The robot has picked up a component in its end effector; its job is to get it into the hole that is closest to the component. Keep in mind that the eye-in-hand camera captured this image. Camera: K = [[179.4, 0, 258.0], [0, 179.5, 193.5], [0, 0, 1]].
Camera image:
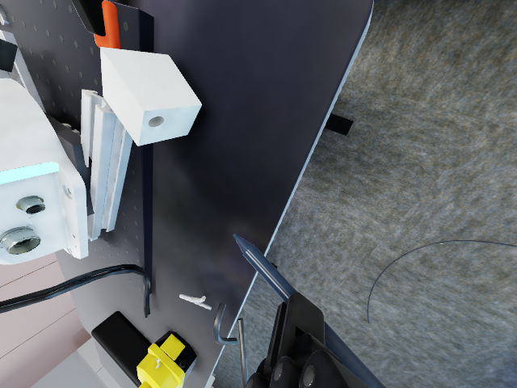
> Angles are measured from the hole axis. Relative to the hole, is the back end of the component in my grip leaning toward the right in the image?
Yes
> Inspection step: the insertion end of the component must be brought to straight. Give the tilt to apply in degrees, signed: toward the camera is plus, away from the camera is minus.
18°
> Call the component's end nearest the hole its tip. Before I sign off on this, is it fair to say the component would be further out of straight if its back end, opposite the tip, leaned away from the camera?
No
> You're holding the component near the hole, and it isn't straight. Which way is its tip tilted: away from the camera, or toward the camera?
away
